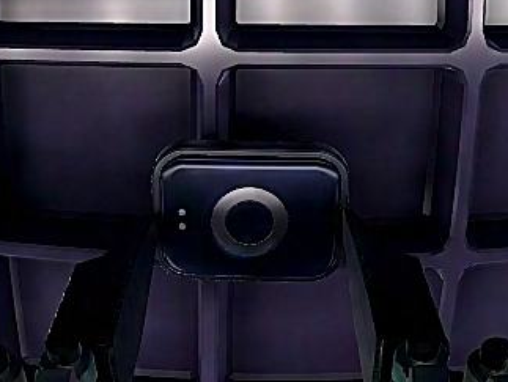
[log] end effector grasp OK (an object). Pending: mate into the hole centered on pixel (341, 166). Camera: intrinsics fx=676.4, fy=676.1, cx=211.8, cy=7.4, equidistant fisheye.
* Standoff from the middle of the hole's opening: 2.9 mm
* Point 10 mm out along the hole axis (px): (346,179)
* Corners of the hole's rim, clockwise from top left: (216,65), (468,65), (449,254), (216,257)
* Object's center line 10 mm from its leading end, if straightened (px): (249,221)
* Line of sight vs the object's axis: 23°
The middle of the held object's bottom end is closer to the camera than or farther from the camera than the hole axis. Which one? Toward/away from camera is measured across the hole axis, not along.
Farther
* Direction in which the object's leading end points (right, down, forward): [0.07, -0.11, 0.99]
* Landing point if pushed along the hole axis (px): (250,202)
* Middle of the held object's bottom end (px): (250,206)
